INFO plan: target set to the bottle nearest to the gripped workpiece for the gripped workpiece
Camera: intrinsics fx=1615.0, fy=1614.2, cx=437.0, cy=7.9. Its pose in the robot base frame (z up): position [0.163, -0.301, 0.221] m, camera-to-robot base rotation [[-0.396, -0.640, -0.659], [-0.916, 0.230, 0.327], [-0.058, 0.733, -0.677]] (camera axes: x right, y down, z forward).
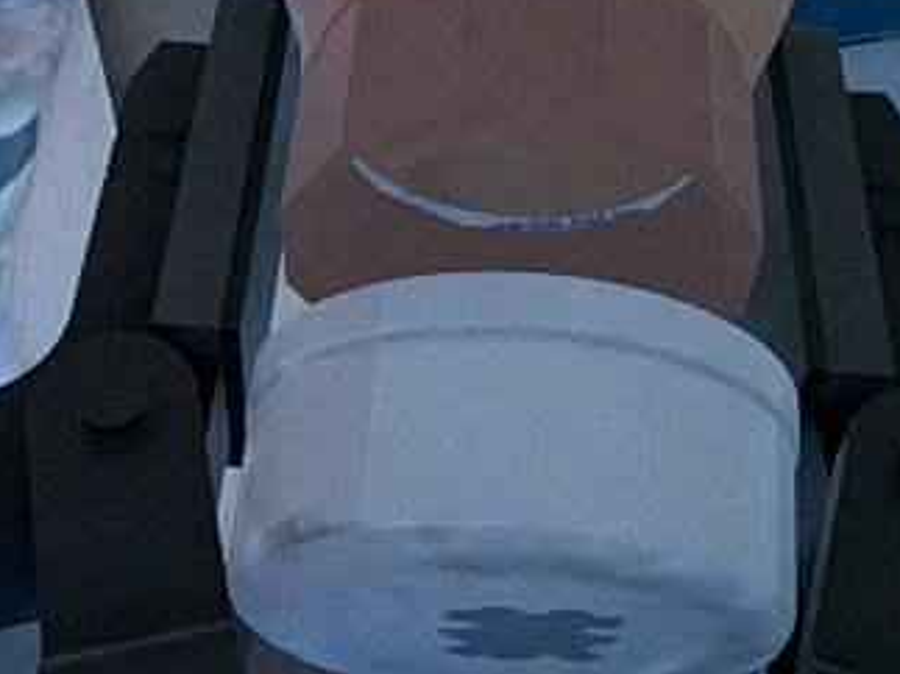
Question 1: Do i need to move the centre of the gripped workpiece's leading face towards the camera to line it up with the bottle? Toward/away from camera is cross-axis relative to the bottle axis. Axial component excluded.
yes
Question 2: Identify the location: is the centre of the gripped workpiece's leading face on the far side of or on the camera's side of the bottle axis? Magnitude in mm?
far side, 11.4 mm
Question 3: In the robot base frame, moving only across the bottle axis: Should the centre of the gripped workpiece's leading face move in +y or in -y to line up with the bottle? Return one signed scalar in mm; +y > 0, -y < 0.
-3.7
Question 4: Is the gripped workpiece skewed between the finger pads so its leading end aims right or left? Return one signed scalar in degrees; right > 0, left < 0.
1
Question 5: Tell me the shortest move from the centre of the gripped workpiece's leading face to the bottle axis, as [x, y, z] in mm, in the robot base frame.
[10.8, -3.7, 0.0]
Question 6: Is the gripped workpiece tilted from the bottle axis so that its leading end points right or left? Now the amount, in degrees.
right, 1 degree
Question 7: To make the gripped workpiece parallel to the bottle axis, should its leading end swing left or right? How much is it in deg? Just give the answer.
left, 1 degree
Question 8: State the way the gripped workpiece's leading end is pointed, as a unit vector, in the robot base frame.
[0.08, -0.05, -1.00]
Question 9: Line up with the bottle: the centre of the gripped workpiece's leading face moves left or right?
left
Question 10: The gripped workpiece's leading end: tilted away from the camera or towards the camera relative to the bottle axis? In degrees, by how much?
towards, 5 degrees
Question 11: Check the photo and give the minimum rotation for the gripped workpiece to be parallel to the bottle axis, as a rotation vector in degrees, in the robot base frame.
[3, 5, 0]
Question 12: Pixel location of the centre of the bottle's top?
(516, 266)
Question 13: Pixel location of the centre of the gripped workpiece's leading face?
(521, 398)
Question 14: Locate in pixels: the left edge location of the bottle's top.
(275, 258)
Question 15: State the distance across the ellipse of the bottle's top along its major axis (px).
483 px
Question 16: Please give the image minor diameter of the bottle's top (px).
272 px
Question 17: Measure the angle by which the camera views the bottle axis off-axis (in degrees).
56 degrees
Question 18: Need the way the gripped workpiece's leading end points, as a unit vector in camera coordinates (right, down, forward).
[0.08, -0.79, 0.60]
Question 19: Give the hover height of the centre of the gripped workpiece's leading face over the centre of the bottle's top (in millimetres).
4.2 mm
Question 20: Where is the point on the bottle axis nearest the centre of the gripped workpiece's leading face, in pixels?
(515, 317)
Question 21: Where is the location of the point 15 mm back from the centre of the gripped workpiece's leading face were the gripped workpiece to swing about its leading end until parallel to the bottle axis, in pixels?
(517, 593)
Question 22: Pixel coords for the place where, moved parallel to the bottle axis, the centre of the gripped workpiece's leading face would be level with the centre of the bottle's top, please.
(523, 349)
